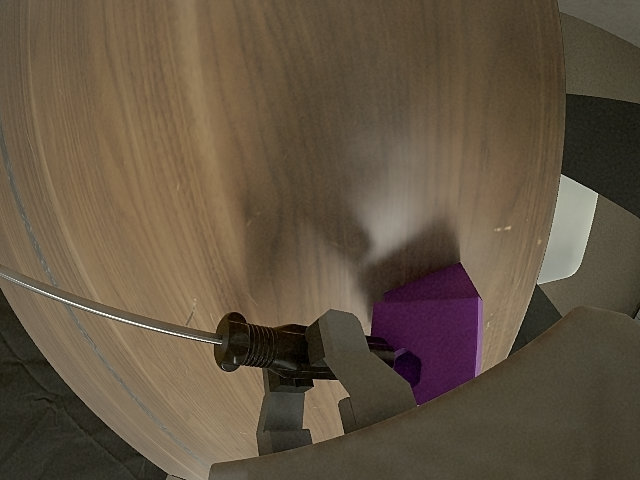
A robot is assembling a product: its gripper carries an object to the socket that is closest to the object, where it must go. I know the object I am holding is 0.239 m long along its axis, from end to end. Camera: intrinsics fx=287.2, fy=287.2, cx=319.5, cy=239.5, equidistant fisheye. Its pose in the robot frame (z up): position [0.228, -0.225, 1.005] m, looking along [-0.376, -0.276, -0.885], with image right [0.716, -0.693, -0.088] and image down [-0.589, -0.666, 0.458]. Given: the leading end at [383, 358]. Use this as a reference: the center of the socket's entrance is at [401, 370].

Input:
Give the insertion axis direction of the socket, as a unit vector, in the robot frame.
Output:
[0.00, -0.87, -0.49]
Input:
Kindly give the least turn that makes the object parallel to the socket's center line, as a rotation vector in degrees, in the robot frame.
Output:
[6, 5, -9]
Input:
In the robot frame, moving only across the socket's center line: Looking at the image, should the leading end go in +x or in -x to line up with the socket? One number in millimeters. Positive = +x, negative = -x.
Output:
+6.2
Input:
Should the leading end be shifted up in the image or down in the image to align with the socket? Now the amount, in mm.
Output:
Down, 6.4 mm
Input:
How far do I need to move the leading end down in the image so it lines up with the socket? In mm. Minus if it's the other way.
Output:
+6.4
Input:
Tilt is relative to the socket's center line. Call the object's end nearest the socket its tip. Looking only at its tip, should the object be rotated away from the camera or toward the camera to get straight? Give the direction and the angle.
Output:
Away from the camera, 12°
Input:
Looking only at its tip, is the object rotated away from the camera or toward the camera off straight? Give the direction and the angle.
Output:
Toward the camera, 12°
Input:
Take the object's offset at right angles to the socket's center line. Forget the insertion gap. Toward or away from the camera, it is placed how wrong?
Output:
Too far away from the camera
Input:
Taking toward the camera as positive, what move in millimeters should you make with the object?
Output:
9.9 mm
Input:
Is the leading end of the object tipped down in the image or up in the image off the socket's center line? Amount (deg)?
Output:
0°
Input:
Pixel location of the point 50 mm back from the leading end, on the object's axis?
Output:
[305, 352]
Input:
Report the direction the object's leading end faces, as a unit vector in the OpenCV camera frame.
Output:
[0.79, 0.31, 0.53]
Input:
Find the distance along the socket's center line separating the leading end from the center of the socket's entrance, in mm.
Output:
2.7 mm
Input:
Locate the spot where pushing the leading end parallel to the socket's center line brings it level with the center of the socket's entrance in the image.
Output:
[385, 358]
